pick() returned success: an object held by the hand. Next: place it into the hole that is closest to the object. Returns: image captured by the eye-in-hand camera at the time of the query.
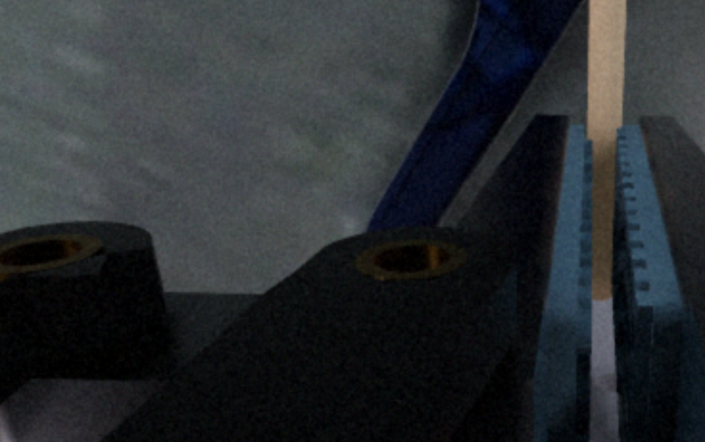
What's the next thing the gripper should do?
Tilt the object's tail end 5 deg away from the camera, pivoting on its leading end. Shift the object 2.7 mm right. Then push it straight in.
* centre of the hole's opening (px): [618, 382]
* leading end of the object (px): [600, 297]
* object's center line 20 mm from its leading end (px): [603, 160]
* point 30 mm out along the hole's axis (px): [620, 183]
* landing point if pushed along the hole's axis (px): [600, 382]
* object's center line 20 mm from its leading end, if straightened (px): [600, 157]
